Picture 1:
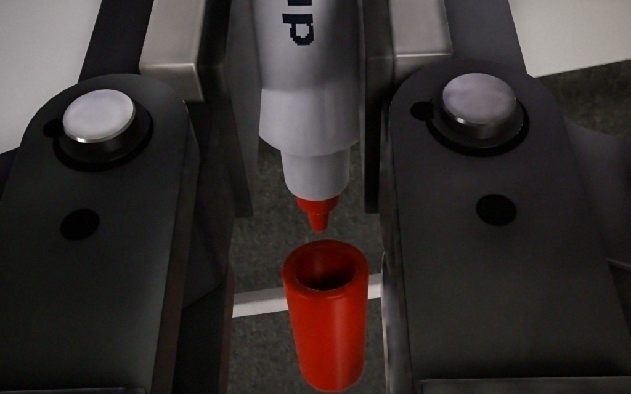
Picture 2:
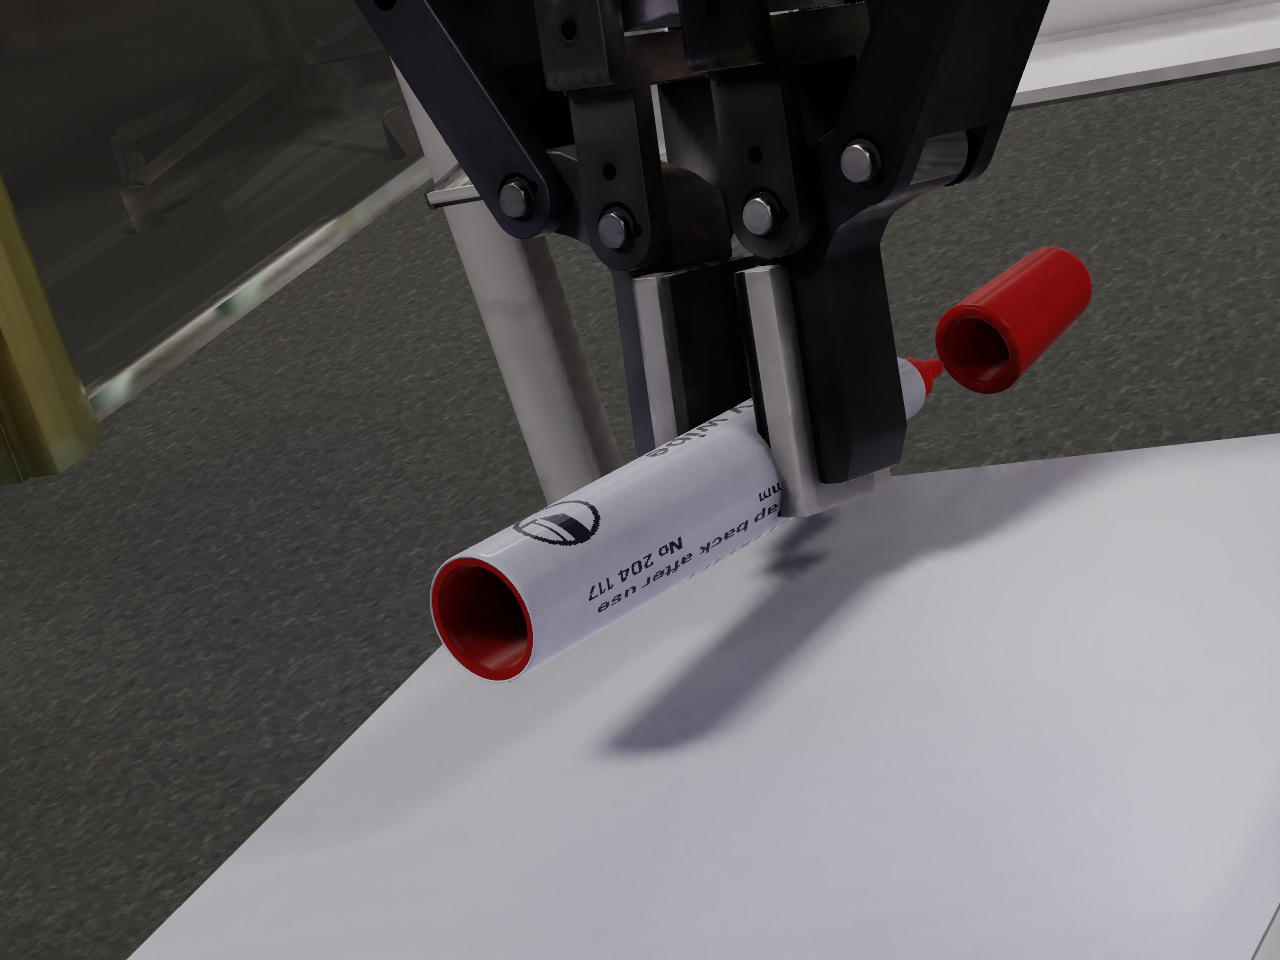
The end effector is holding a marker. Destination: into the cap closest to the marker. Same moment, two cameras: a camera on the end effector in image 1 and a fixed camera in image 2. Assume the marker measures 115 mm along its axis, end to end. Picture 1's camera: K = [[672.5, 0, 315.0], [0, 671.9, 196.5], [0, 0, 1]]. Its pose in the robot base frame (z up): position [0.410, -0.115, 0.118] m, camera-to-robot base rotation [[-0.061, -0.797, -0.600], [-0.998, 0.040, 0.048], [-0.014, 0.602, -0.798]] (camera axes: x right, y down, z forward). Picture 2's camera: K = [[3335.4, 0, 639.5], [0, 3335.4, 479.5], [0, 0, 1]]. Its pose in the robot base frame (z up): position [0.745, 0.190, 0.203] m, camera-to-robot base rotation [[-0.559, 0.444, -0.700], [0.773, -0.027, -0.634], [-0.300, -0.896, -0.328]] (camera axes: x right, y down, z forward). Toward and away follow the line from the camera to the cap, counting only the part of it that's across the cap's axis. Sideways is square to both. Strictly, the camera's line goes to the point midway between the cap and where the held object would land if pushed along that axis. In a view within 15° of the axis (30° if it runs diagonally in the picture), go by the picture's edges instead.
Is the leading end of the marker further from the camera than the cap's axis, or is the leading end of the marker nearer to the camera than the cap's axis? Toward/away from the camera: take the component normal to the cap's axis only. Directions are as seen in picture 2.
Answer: Nearer

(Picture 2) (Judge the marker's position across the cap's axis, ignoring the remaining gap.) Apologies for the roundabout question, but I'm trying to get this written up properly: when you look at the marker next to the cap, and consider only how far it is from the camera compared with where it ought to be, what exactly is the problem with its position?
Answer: It's too close to the camera

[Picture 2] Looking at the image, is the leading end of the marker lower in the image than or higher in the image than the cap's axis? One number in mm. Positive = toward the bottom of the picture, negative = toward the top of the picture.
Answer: -2.1

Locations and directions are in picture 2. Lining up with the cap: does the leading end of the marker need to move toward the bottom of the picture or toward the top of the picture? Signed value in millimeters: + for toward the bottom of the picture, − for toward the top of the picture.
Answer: 2.1

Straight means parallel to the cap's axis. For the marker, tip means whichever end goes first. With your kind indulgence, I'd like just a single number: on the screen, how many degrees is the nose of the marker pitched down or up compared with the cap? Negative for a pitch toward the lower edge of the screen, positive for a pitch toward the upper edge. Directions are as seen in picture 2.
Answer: -7°

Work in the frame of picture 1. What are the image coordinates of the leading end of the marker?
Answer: (320, 233)

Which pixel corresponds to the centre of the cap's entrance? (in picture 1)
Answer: (325, 266)

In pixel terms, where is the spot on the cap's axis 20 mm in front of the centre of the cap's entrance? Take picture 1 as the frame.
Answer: (318, 176)

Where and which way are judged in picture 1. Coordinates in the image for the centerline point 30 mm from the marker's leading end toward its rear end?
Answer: (311, 86)

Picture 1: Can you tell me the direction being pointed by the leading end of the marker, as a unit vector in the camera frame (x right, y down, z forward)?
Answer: [0.04, 0.72, 0.70]

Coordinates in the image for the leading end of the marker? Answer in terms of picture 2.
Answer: (942, 362)

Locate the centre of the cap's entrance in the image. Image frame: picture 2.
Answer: (976, 351)

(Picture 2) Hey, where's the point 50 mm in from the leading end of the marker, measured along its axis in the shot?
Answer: (761, 463)

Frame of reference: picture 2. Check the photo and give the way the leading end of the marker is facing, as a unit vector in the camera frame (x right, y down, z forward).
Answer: [0.61, -0.33, 0.72]

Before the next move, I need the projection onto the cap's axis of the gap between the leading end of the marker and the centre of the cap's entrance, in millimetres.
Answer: 10.0 mm

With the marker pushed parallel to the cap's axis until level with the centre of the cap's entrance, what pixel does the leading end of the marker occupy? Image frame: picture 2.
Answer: (973, 336)

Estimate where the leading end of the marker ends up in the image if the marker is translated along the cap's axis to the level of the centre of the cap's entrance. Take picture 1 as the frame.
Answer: (323, 276)

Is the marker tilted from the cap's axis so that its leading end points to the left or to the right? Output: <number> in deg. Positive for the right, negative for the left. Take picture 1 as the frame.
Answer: -1
